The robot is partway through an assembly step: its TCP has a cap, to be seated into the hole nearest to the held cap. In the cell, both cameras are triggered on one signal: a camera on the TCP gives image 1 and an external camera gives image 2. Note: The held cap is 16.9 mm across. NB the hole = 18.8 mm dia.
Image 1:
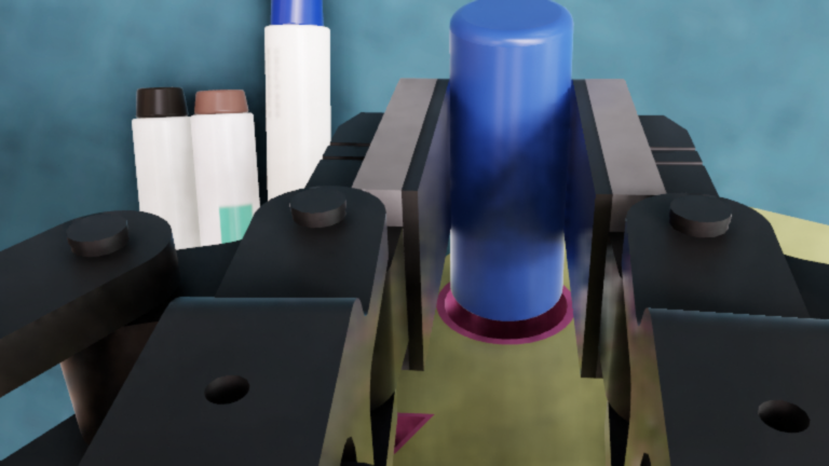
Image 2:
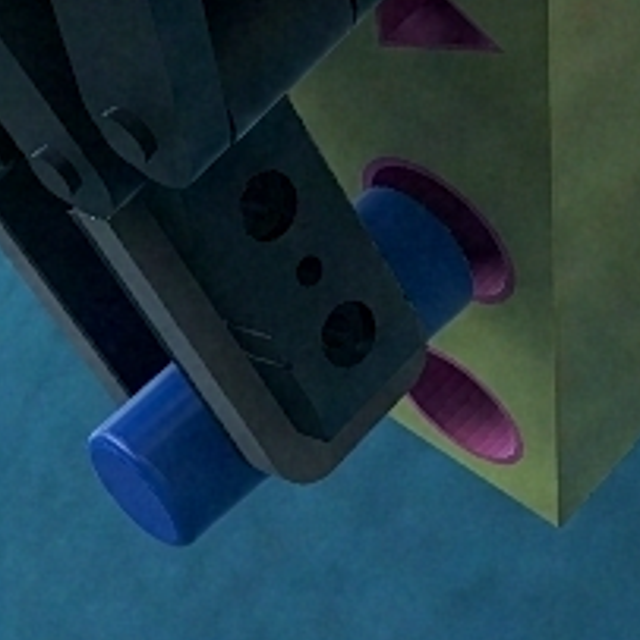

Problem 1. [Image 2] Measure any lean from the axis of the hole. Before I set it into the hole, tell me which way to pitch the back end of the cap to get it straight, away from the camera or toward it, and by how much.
Away from the camera by 3°

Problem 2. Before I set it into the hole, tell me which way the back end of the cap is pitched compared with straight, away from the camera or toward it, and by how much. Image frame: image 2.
Toward the camera by 3°

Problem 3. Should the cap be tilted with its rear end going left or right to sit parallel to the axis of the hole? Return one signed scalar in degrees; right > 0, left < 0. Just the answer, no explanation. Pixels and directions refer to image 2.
4

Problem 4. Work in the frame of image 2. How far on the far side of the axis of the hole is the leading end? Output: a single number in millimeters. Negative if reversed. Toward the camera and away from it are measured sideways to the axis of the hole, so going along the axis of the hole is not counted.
0

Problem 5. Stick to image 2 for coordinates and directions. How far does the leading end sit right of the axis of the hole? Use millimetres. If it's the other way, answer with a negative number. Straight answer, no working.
0

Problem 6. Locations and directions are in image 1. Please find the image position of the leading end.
[506, 286]

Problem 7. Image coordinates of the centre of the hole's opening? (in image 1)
[505, 302]

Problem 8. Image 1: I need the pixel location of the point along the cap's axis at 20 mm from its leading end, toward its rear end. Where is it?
[508, 172]

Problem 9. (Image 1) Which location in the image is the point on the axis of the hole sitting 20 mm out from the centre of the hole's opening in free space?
[507, 186]

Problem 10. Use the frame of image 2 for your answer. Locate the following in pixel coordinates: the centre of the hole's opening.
[437, 231]

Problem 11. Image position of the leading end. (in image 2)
[416, 249]

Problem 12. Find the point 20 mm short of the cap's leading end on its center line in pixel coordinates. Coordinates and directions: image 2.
[288, 360]

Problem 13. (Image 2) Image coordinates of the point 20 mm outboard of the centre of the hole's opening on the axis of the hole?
[319, 354]

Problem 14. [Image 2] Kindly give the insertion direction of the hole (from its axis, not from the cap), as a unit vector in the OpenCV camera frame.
[0.67, -0.68, 0.29]

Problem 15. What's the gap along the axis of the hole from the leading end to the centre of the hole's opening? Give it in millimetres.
3 mm

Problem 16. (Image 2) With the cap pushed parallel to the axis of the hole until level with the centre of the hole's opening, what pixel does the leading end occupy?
[435, 229]

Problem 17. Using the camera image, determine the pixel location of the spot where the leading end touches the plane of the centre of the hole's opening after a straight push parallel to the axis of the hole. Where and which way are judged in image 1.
[505, 304]

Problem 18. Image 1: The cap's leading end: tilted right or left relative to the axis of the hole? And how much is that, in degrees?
0°

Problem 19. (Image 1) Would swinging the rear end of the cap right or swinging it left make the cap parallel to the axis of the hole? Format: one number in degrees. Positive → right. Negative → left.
0
